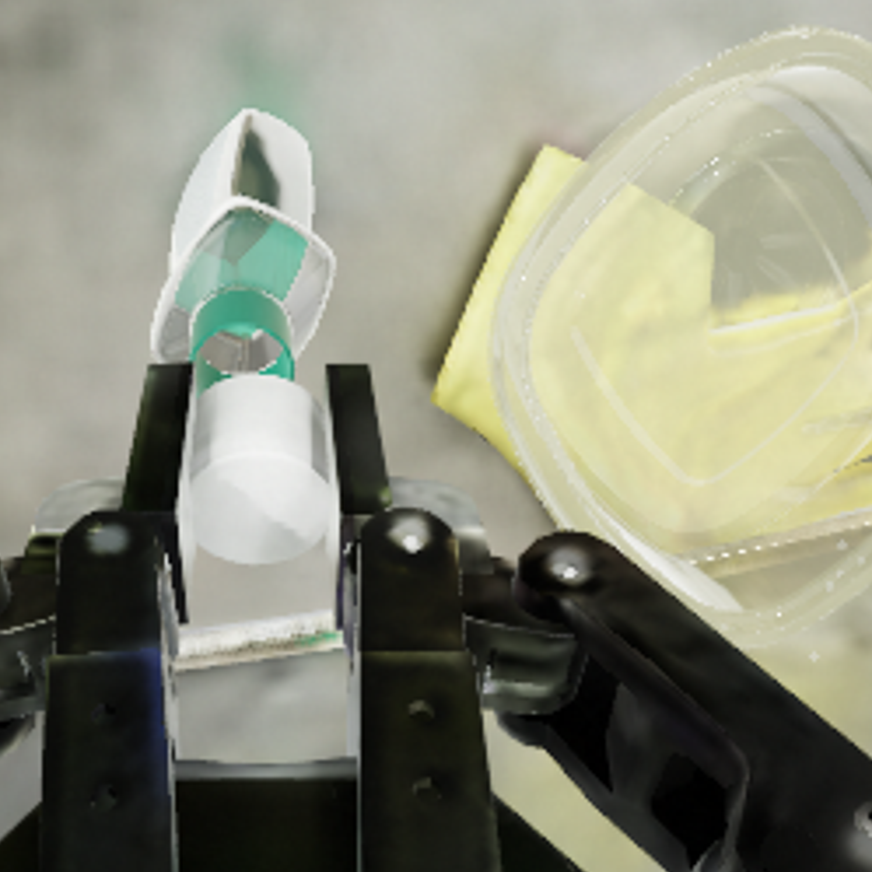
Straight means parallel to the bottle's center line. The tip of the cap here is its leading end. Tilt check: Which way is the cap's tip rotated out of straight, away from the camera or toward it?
The tip is rotated 8° toward the camera.
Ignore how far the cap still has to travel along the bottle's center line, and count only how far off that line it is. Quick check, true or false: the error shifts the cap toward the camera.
True
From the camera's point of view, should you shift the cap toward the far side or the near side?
The far side
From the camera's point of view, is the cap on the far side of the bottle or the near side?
The near side
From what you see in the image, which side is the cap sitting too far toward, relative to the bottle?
The right
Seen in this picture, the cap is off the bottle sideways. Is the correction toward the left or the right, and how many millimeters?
Toward the left, 2.2 mm
